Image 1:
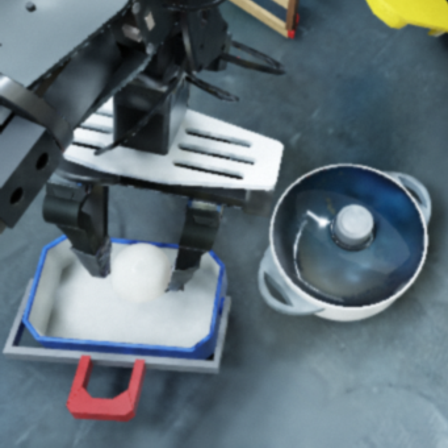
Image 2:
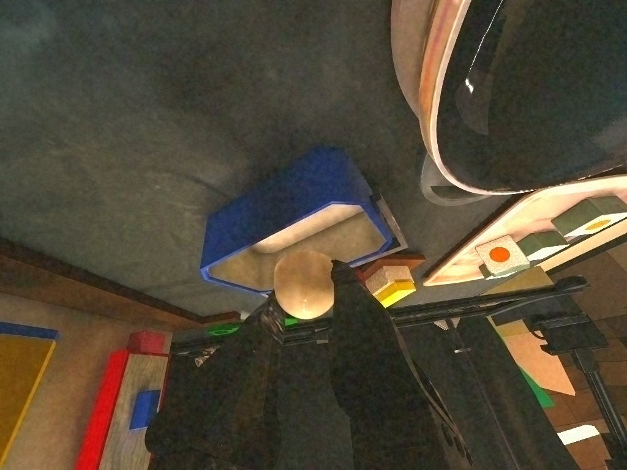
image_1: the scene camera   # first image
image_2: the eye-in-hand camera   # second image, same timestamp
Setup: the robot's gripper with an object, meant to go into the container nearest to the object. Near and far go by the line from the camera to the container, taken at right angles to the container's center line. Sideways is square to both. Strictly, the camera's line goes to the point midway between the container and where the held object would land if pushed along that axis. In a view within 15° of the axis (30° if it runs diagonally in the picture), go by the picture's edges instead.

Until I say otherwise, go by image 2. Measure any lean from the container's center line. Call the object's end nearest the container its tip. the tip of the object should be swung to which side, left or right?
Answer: left
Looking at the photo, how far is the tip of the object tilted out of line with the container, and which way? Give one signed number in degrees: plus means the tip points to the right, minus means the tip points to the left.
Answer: 5°
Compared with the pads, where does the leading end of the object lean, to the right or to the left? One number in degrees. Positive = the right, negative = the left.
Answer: 0
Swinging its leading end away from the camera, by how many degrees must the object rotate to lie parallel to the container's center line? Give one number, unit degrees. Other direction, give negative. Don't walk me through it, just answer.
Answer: -17
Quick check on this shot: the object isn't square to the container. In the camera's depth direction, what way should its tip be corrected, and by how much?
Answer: Toward the camera, 17°
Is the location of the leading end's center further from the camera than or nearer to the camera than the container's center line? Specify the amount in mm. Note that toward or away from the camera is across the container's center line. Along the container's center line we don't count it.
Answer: 9.8 mm nearer
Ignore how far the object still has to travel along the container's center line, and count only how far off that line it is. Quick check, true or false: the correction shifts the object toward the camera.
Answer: False
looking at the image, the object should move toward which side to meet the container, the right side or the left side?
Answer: the left side
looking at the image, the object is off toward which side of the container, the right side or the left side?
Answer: the right side
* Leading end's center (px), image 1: [141, 279]
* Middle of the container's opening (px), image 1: [127, 291]
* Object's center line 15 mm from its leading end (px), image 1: [141, 266]
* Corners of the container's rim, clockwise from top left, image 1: [50, 235], [222, 252], [206, 349], [22, 335]
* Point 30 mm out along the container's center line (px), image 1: [119, 277]
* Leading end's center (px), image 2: [306, 272]
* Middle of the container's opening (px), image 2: [296, 261]
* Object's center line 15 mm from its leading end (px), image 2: [306, 292]
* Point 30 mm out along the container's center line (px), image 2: [300, 305]
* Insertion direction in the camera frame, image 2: [-0.14, -0.83, 0.54]
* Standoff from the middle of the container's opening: 13.0 mm
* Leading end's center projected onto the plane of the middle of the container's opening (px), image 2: [303, 253]
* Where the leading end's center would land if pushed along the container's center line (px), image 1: [144, 285]
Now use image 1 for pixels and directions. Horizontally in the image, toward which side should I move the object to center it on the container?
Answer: The left.
